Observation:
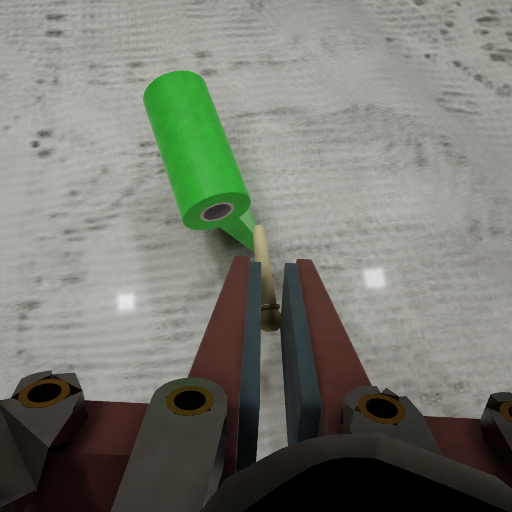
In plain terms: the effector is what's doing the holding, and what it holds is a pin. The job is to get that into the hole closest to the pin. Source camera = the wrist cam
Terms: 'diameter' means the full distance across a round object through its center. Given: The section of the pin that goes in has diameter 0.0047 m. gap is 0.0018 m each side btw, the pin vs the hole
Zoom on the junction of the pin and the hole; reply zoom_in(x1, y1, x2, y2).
zoom_in(190, 160, 370, 340)
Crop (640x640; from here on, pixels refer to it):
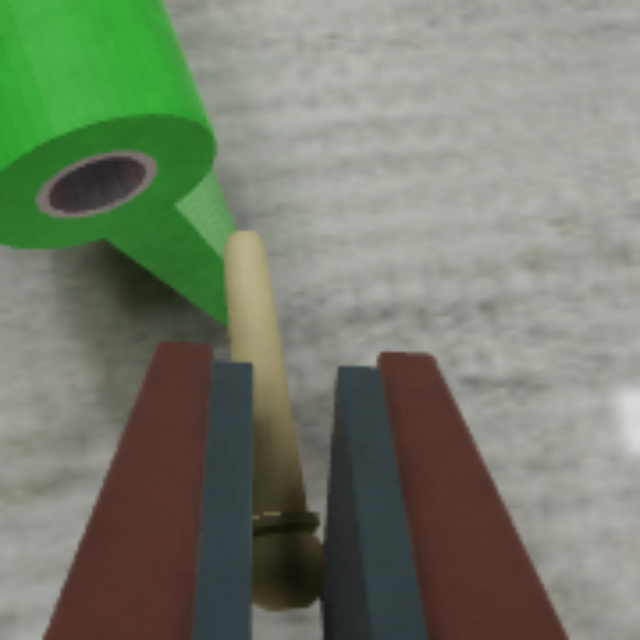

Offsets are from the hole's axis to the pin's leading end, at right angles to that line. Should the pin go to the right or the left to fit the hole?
It should go to the left.

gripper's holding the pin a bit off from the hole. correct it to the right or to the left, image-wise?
to the left

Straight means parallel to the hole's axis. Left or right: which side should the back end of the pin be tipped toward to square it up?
Right

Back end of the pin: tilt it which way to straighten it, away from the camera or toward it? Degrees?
Toward the camera, 6°

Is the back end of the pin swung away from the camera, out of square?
Yes

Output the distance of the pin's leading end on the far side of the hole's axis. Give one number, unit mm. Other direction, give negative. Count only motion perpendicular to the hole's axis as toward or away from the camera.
4.5

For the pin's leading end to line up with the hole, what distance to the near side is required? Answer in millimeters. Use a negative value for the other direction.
4.5
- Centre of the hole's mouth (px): (97, 185)
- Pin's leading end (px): (242, 235)
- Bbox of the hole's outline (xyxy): [48, 157, 145, 212]
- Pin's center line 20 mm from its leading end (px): (272, 480)
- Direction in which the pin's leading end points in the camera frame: [-0.12, -0.97, 0.23]
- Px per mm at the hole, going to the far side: 5.6
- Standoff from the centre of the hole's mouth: 6.4 mm
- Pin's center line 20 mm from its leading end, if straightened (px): (329, 460)
